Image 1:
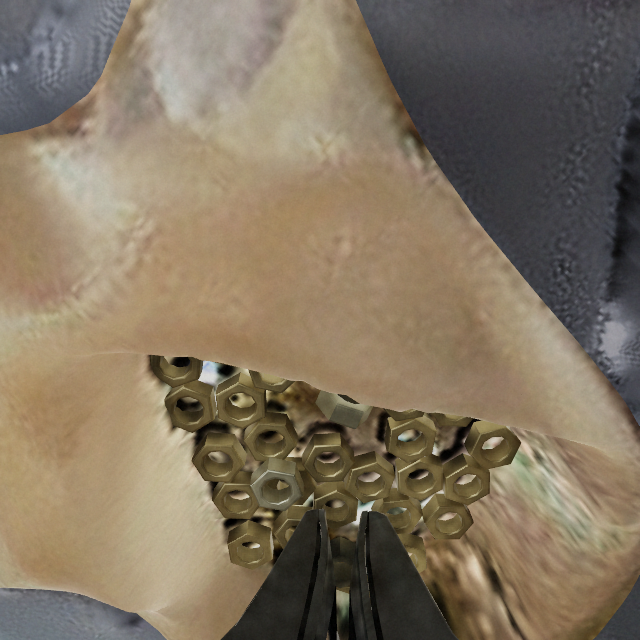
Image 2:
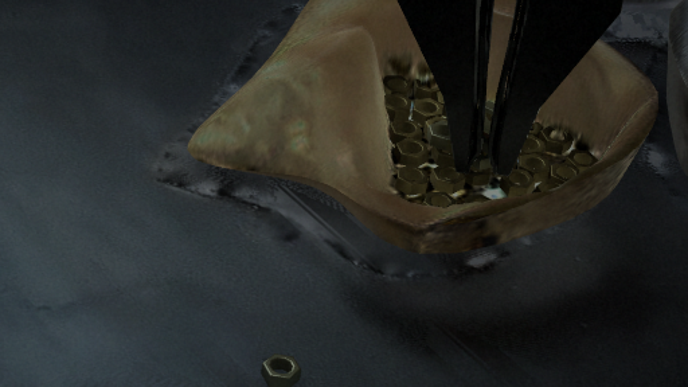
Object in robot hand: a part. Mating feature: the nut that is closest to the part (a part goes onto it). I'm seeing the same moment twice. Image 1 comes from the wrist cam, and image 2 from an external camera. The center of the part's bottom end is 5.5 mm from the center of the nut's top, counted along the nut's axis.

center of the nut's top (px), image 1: (335, 511)
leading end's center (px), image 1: (340, 553)
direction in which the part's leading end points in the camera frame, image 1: [0.04, -0.50, 0.86]
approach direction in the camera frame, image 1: [-0.02, -0.39, 0.92]
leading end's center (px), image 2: (480, 158)
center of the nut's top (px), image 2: (476, 165)
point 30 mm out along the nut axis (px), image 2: (497, 72)
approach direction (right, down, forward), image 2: [-0.13, 0.78, 0.61]
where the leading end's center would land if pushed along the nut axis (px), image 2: (477, 175)
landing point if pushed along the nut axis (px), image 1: (338, 530)
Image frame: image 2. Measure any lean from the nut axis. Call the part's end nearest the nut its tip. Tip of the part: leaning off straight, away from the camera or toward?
Away
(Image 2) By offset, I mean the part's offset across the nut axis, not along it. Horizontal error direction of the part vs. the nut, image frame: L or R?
R
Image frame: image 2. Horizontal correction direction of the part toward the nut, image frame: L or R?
L
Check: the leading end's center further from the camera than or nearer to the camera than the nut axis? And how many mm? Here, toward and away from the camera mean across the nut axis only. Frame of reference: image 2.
4.3 mm nearer
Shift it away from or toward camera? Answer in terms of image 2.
Away
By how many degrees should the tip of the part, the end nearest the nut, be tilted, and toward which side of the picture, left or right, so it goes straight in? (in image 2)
3° to the left
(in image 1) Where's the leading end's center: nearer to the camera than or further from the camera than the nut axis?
further
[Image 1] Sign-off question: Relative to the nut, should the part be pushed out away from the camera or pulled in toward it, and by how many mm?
In toward the camera, 4.4 mm
